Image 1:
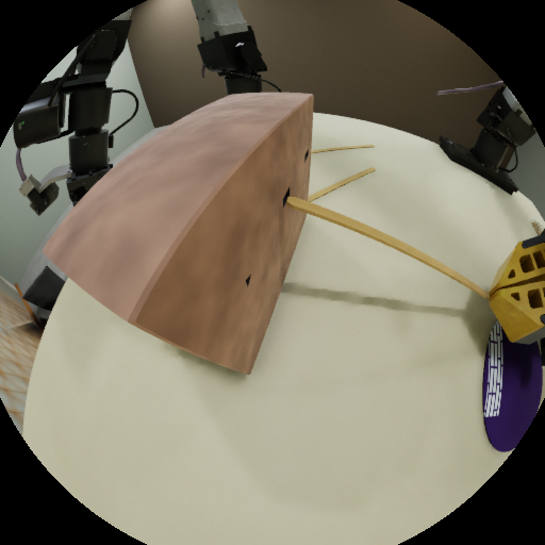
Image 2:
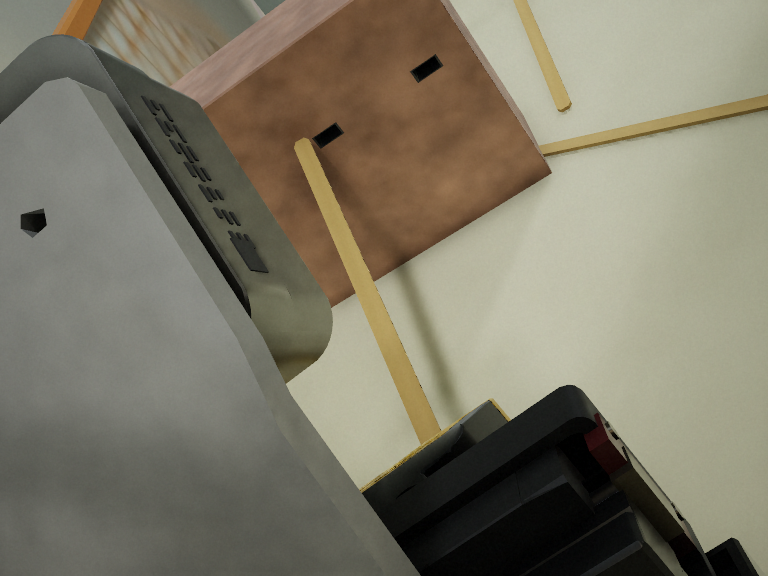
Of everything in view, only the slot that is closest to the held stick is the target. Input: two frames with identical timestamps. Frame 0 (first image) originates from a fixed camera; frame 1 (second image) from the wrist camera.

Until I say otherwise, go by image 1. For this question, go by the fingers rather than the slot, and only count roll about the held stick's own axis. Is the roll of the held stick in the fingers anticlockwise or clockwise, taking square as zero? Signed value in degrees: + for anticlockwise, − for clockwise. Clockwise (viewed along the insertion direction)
-11.1
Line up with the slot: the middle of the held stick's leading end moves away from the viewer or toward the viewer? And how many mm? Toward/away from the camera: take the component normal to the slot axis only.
away, 8.9 mm
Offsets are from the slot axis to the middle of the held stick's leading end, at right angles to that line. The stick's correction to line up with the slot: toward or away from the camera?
Away
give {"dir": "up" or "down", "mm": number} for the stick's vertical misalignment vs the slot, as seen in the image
{"dir": "down", "mm": 1.3}
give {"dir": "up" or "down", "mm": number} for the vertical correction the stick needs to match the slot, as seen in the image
{"dir": "up", "mm": 1.3}
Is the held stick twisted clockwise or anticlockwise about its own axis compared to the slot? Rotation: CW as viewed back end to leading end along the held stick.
clockwise
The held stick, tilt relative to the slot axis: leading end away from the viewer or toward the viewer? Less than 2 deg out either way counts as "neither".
toward
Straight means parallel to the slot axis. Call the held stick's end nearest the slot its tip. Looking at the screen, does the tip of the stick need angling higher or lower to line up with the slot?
Lower
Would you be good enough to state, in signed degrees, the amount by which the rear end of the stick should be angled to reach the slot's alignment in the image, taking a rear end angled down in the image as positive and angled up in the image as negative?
-8.3°
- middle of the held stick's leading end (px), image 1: (286, 200)
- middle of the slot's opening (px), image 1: (286, 196)
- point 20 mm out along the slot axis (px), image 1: (338, 207)
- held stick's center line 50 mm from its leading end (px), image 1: (403, 247)
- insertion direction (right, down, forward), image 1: [-0.95, -0.24, 0.21]
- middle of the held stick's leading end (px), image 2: (300, 141)
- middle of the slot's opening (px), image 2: (328, 135)
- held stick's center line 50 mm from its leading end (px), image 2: (344, 241)
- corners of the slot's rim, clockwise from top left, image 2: (314, 138), (334, 124), (342, 133), (321, 147)
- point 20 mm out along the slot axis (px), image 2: (330, 164)
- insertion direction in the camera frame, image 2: [-0.08, -0.58, 0.81]
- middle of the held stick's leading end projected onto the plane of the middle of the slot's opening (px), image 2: (300, 138)
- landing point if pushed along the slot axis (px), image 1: (280, 199)
